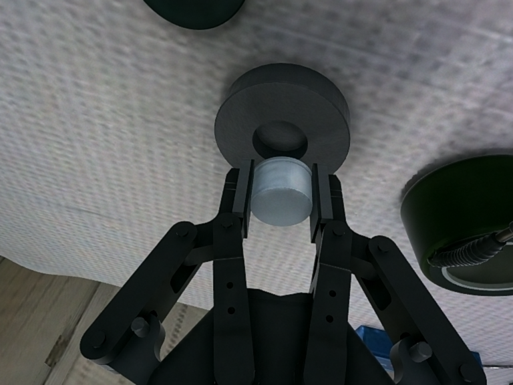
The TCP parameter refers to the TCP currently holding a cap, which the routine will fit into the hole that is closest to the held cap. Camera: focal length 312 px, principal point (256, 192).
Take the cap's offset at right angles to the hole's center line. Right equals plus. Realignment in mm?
-5.6 mm
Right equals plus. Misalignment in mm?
5.6 mm
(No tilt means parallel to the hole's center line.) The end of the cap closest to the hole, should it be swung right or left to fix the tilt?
It should be swung right.
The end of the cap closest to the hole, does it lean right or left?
It leans left.
